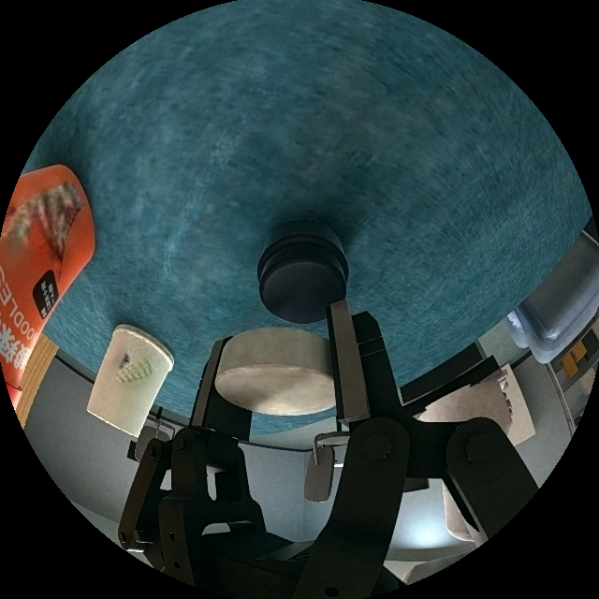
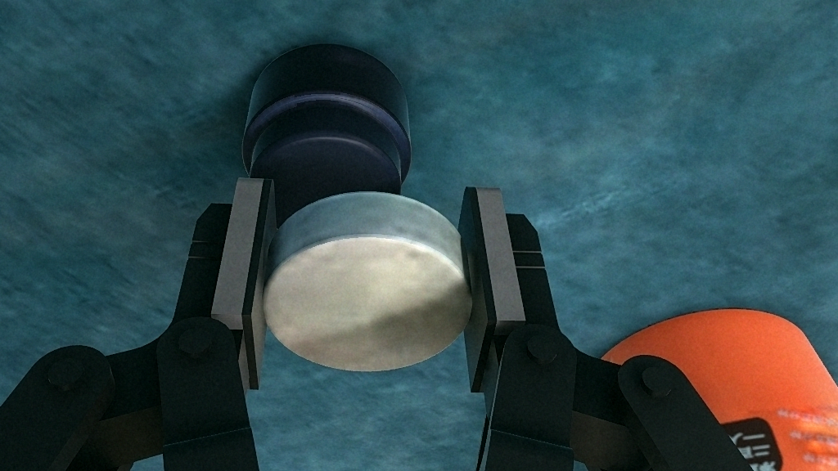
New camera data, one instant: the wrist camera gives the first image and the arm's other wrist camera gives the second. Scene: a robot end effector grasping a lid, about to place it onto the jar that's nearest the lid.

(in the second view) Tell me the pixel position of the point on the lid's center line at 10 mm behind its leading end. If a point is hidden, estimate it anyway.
[368, 301]
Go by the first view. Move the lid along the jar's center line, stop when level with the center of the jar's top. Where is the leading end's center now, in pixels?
[286, 311]
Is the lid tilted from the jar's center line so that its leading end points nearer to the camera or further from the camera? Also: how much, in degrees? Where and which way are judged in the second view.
further, 0.7°
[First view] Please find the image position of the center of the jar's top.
[302, 296]
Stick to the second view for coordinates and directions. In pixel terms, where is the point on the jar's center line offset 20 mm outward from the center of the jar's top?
[321, 259]
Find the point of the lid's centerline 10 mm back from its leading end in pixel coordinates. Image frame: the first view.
[280, 391]
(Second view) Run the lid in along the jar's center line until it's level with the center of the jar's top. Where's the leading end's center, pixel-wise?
[368, 181]
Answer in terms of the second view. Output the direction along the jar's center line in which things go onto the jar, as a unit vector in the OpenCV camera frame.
[-0.04, -0.71, 0.70]
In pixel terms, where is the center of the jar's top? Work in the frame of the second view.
[325, 194]
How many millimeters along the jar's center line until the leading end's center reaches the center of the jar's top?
25 mm
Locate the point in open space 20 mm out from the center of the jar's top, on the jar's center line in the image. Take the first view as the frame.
[302, 338]
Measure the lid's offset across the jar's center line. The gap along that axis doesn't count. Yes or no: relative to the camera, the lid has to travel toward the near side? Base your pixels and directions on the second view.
No
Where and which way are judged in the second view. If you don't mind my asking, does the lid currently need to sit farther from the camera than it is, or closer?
farther
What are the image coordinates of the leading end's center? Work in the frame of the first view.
[282, 363]
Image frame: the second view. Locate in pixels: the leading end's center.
[368, 263]
